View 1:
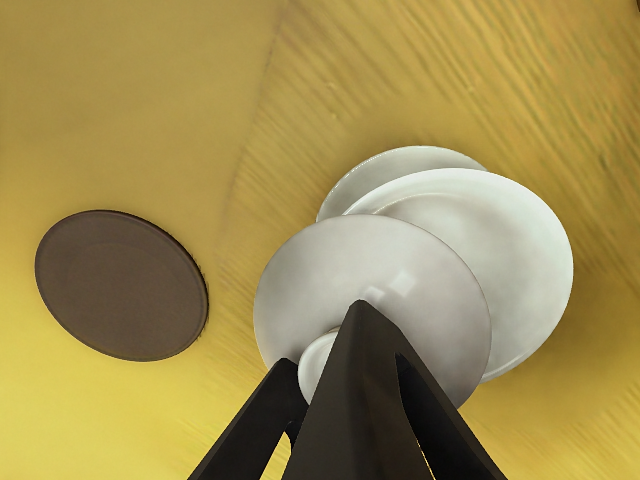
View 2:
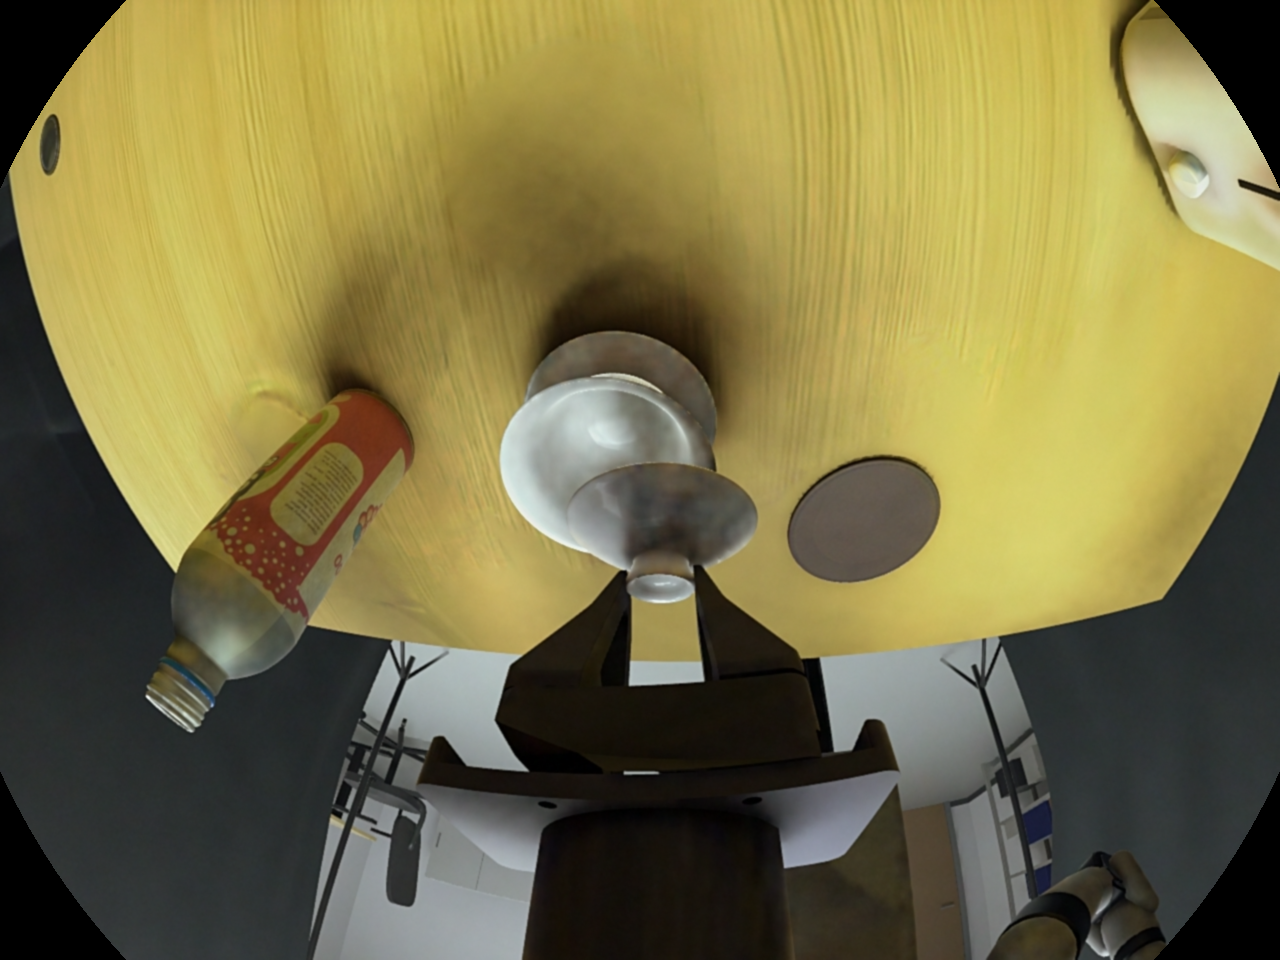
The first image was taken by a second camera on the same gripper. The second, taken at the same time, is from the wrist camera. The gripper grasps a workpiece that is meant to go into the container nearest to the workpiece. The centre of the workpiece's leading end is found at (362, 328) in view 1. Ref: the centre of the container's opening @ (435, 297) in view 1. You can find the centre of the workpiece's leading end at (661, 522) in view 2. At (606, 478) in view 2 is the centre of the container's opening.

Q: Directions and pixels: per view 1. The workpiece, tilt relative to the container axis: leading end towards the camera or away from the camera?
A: away

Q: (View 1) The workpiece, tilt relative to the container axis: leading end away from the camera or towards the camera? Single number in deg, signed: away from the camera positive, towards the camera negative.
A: 13

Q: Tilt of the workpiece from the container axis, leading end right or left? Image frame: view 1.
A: right

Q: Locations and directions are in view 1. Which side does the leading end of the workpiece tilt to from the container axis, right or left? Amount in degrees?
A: right, 7°
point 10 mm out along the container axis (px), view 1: (443, 314)
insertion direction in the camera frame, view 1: [0.06, -0.37, 0.93]
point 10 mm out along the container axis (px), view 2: (602, 493)
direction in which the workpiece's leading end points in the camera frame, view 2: [0.04, -0.78, 0.62]
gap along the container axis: 11 mm
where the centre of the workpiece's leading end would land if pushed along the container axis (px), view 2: (663, 504)
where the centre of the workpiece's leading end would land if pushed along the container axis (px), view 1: (360, 308)
